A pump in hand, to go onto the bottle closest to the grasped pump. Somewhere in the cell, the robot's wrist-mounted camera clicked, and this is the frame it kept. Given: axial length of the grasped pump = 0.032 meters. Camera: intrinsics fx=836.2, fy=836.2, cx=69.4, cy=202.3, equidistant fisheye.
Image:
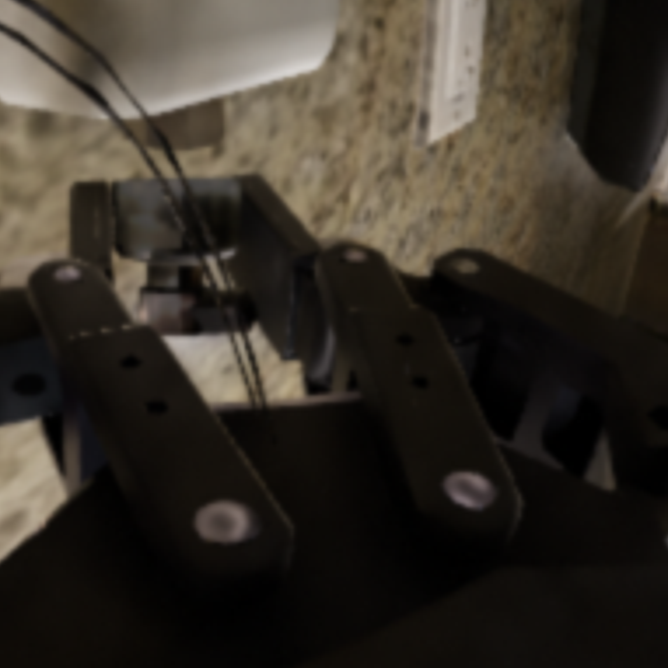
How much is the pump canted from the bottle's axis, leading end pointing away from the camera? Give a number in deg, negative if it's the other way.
18
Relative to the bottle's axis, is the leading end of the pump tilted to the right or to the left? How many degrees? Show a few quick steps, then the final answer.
Leading end at (175, 175)
30 mm back along its center line: (173, 327)
If it were straight, that would be at (171, 311)
The difference has a component of 2.4 px to the right
At about 4.92 px/mm, that's 2.4 / 4.92 = 0.5 mm
Its tail end leans asin(0.5 / 30) = 1° that way, so its leading end points to the left
Final answer: Left, 1 degree
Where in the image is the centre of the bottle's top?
(174, 134)
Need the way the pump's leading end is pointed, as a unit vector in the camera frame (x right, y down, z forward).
[0.00, -1.00, -0.06]
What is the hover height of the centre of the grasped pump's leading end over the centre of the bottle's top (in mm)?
8.2 mm
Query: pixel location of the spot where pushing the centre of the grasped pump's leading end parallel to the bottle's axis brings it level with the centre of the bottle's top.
(176, 135)
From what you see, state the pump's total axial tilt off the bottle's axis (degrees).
18 degrees
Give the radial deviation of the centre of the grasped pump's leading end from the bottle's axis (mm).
0.3 mm
